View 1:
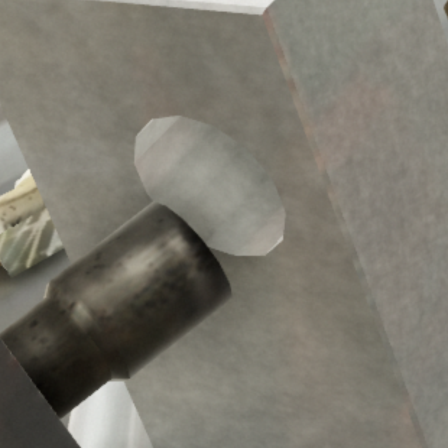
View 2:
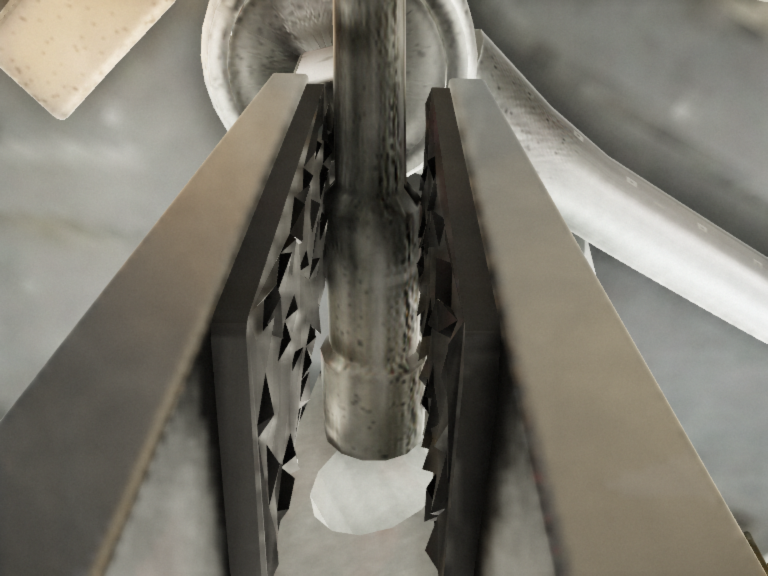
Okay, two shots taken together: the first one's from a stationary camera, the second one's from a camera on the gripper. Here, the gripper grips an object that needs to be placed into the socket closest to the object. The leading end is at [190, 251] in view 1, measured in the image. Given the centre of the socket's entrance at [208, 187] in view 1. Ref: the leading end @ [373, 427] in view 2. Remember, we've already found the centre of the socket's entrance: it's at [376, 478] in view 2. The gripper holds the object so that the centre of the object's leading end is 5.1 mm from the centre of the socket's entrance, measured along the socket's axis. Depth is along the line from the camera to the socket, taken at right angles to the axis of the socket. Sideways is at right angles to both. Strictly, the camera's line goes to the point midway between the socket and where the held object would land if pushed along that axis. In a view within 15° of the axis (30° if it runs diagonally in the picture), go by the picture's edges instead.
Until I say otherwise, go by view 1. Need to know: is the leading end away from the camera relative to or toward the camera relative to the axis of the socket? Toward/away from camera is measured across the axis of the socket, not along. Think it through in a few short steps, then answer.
View 1: leading end at [190, 251], socket at [208, 187]
View 2: leading end at [373, 427], socket at [376, 478]
Let g be the gap along the axis, d the offset away from view 1's camera, and s the offset to the right in view 1
s ≈ 3.1 mm
In view 1 it looks 6.0 mm out along the axis: 0.82 g + 0.57 d = 6.0
In view 2 it looks 2.8 mm across the axis (right is positive): 0.99 d - 0.11 s = 2.8
Solving: g = 5.1 mm, d = 3.2 mm
Answer: away

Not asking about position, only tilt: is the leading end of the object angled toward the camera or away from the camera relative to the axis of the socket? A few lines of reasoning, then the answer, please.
If it were straight, the object would be seen about 57° from end-on
It's seen about 74° from end-on
Its tail end leans 74 - 57 = 17° away from the camera, so its leading end points toward the camera
Answer: toward

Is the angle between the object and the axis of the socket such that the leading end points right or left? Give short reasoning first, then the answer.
Leading end at [190, 251]
10 mm back along its center line: [114, 310]
If it were straight, that would be at [132, 313]
The difference has a component of 15.1 px left
At about 9.98 px/mm, that's 15.1 / 9.98 = 1.5 mm
Its tail end leans asin(1.5 / 10) = 9° that way, so its leading end points right
Answer: right

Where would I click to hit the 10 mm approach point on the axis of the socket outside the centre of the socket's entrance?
[151, 247]

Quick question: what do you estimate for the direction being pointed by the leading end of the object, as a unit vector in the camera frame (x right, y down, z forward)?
[0.76, -0.57, 0.32]

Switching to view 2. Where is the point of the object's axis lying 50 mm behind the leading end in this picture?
[370, 61]

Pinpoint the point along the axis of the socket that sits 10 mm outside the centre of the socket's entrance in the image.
[350, 426]

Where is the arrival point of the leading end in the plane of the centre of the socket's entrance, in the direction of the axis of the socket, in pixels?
[386, 453]

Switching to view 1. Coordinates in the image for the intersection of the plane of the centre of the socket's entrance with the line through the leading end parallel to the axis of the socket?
[218, 220]
